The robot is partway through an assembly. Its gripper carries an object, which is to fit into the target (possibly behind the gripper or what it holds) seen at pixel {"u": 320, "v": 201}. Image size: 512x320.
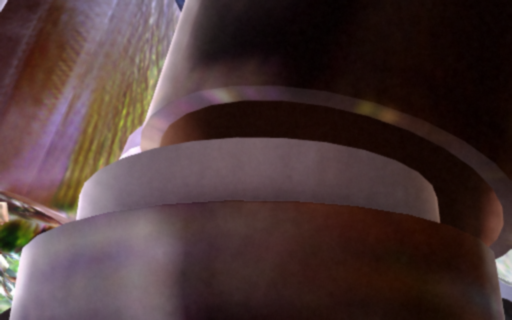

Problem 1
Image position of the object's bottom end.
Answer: x=257, y=214
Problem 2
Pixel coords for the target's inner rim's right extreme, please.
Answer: x=490, y=246
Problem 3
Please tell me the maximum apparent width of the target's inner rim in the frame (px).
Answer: 352 px
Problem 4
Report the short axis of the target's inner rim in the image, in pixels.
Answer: 152 px
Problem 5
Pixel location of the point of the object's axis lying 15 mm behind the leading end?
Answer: x=257, y=293
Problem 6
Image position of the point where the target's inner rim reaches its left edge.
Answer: x=157, y=157
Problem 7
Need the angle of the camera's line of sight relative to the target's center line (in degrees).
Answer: 65°
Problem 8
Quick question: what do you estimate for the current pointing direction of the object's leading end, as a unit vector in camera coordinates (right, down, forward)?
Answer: [0.01, -0.91, 0.41]
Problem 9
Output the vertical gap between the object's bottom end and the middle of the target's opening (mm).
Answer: 10.6 mm
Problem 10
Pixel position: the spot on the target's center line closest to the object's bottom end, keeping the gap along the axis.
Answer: x=309, y=247
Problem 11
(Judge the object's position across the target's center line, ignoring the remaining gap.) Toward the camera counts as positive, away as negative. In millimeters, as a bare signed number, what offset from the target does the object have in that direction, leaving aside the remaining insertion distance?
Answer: 9.7
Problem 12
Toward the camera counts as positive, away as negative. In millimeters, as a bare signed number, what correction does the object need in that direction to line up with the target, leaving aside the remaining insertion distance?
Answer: -9.7
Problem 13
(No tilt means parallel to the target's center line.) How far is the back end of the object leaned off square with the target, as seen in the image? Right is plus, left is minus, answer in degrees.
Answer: 15°
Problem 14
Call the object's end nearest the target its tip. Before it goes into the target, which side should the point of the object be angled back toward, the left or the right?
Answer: It should be angled back toward the right.
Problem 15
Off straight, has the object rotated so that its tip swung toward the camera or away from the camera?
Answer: Toward the camera
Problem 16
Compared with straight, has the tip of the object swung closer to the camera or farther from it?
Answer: closer
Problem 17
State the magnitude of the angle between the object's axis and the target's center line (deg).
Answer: 15°
